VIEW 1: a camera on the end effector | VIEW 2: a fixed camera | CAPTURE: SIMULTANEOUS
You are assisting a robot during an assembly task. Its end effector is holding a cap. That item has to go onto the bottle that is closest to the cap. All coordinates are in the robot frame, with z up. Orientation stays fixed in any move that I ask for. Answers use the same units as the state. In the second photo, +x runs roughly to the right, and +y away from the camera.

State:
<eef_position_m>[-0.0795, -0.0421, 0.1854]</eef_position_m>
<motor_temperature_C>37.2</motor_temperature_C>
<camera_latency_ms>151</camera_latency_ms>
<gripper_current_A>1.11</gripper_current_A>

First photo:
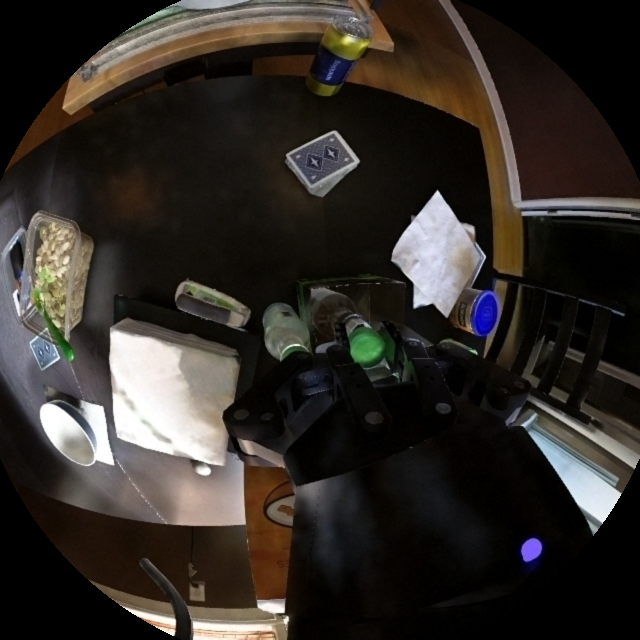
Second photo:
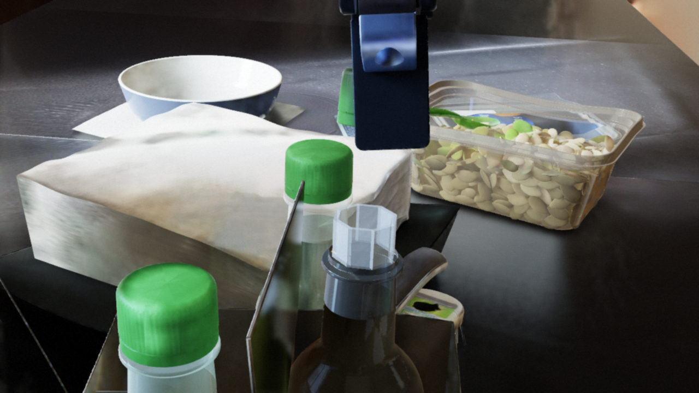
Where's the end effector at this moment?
[-0.0795, -0.0421, 0.1854]

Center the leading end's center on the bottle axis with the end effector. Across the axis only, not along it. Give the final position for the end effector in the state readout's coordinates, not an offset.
[-0.0808, -0.0523, 0.1854]

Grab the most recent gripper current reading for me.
1.11 A
